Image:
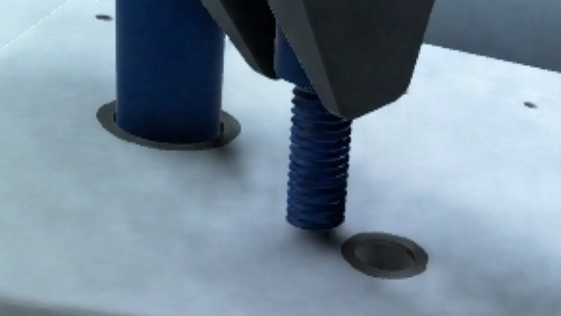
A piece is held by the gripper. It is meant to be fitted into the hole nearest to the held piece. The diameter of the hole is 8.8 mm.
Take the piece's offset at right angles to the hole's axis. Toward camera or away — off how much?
3 mm away from the camera.

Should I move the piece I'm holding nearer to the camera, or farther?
I should move it nearer.

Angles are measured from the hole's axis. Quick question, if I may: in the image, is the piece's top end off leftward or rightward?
It is off 3° leftward.

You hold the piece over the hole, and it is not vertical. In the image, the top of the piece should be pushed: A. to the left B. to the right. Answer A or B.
B

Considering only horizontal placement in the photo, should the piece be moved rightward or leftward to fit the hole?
It should be moved rightward.

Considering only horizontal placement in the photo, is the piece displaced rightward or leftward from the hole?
It's displaced leftward.

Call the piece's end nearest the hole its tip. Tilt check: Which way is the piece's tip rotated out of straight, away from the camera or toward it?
The tip is rotated 3° toward the camera.

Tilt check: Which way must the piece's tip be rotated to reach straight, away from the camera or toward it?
The tip must be rotated 3° away from the camera.

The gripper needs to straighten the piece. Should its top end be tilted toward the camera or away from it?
toward
